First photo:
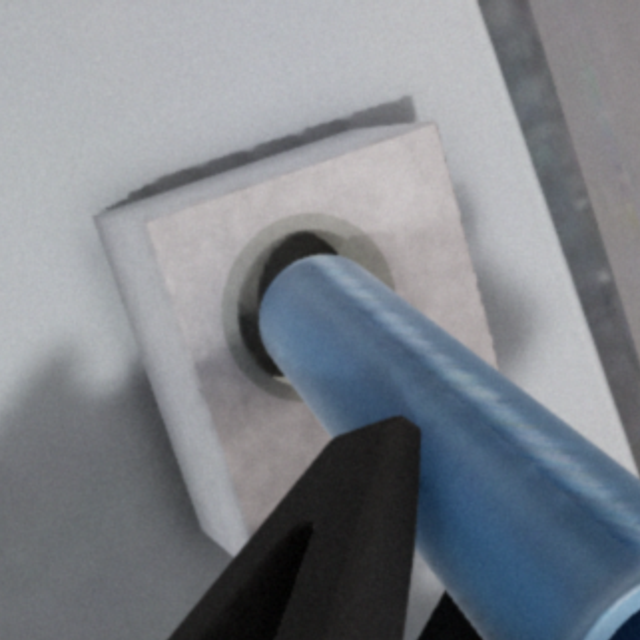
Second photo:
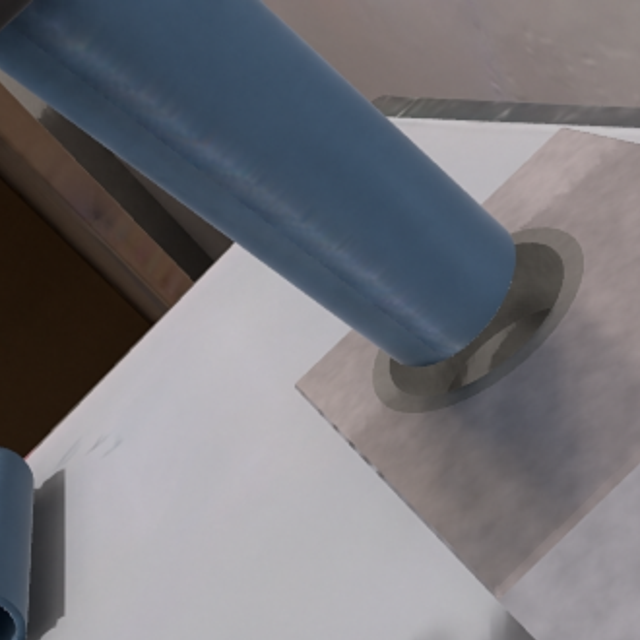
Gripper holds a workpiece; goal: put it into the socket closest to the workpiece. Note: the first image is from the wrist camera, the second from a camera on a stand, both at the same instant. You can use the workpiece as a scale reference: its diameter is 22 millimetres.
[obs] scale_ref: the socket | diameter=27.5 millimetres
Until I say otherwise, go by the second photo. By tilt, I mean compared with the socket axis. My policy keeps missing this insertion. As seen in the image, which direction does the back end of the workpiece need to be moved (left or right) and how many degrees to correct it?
Right, 10 degrees

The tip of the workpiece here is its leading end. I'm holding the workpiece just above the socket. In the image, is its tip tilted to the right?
Yes

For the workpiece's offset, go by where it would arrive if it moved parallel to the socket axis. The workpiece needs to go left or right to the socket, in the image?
Right

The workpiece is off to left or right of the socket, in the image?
Left

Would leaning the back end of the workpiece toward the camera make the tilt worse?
Yes

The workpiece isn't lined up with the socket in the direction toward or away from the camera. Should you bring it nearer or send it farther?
Farther

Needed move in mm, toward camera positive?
-0.8 mm
